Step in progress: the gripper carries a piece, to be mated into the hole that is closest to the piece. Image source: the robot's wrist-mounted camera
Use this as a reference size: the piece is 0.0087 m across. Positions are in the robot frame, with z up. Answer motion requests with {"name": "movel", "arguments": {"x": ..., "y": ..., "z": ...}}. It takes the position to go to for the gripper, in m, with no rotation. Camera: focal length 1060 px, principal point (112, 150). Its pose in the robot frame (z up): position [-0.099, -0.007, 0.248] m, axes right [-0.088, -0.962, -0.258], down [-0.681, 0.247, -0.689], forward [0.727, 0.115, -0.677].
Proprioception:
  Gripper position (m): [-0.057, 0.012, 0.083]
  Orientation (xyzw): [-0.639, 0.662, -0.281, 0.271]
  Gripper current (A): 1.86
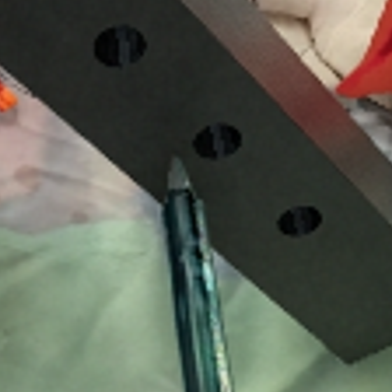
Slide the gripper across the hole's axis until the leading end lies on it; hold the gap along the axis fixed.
{"name": "movel", "arguments": {"x": -0.057, "y": 0.003, "z": 0.083}}
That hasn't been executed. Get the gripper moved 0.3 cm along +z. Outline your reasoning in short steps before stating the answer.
Now at [-0.057, 0.012, 0.083]
Move by [0.000, 0.000, 0.003]
x: -0.057 + 0.000 = -0.057
y: 0.012 + 0.000 = 0.012
z: 0.083 + 0.003 = 0.086
Answer: {"name": "movel", "arguments": {"x": -0.057, "y": 0.012, "z": 0.086}}
